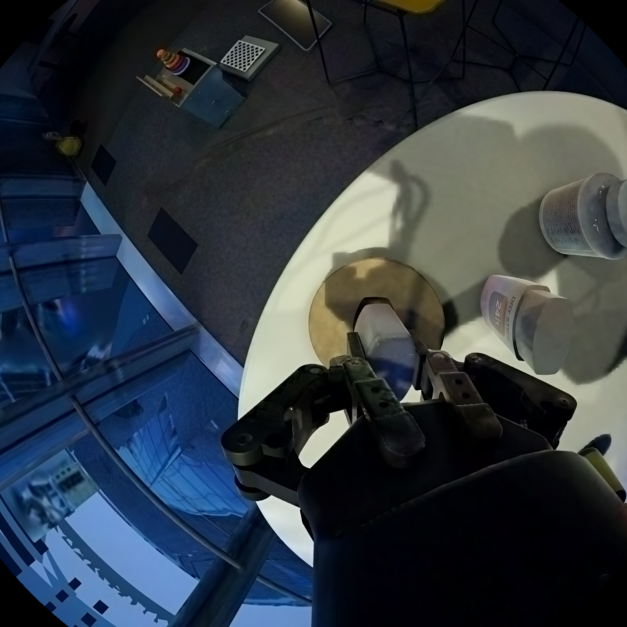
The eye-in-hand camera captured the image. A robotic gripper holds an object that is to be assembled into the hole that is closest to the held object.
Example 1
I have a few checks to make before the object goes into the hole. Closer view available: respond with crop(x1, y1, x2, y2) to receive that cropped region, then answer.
crop(300, 260, 450, 410)
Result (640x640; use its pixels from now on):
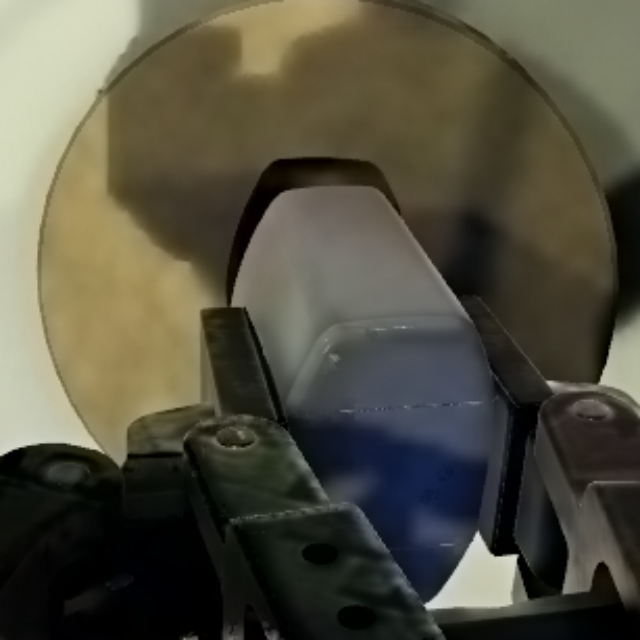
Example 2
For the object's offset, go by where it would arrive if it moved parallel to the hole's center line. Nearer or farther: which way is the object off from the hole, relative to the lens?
Nearer
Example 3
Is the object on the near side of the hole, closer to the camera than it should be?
Yes
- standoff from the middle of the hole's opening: 2.28 cm
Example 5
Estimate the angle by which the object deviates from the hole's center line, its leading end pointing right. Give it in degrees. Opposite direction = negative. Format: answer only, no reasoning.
-19
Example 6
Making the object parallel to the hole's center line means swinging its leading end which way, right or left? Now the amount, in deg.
right, 19 degrees
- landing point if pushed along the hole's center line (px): (334, 281)
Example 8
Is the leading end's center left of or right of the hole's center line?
right
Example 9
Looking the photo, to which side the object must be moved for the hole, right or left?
Left
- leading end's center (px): (322, 322)
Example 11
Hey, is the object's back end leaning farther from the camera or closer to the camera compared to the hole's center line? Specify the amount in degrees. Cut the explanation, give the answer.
farther, 7 degrees
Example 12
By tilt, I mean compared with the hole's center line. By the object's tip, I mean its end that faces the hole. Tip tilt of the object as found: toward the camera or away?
As found, the tip is tilted 7° toward the camera.
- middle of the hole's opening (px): (320, 296)
